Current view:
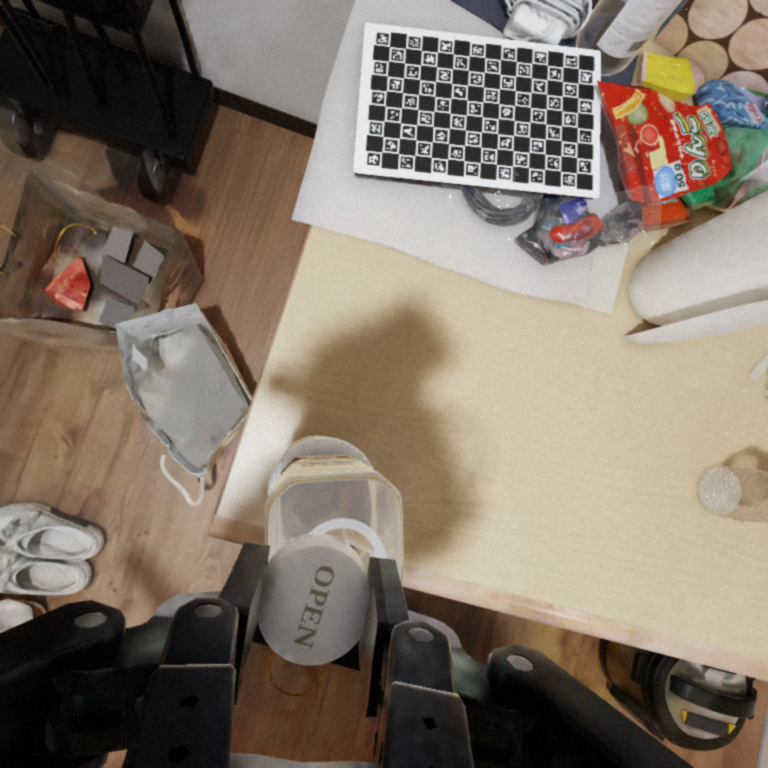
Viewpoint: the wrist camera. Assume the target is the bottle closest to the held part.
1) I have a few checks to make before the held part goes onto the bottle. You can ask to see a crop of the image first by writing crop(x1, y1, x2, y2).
crop(160, 420, 430, 690)
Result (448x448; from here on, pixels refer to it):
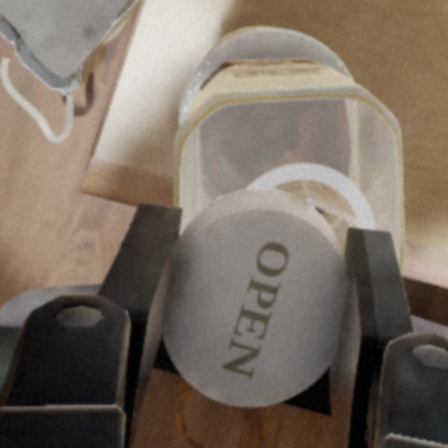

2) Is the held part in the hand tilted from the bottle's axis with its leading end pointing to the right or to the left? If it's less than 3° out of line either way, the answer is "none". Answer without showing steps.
none

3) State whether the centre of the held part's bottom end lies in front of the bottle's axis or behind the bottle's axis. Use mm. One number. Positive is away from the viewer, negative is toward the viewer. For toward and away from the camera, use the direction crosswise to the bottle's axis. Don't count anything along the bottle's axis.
-3.4

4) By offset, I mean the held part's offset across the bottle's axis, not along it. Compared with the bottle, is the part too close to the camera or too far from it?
Too close

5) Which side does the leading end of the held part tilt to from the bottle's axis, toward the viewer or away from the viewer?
away

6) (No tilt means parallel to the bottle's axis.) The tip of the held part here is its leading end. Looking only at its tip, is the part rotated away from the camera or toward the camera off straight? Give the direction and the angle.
Away from the camera, 4°

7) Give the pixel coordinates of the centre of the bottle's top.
(307, 265)

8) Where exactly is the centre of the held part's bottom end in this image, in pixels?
(256, 276)

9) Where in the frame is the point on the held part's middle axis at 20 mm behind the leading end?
(256, 308)

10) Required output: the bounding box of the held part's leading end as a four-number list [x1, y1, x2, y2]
[167, 188, 343, 368]

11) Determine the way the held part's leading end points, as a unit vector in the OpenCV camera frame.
[-0.13, 0.15, 0.98]

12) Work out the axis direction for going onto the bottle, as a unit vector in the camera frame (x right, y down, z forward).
[-0.15, 0.09, 0.98]

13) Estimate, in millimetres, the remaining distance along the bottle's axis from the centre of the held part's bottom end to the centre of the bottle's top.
11.5 mm

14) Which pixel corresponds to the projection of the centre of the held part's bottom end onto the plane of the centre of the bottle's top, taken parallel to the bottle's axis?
(255, 258)
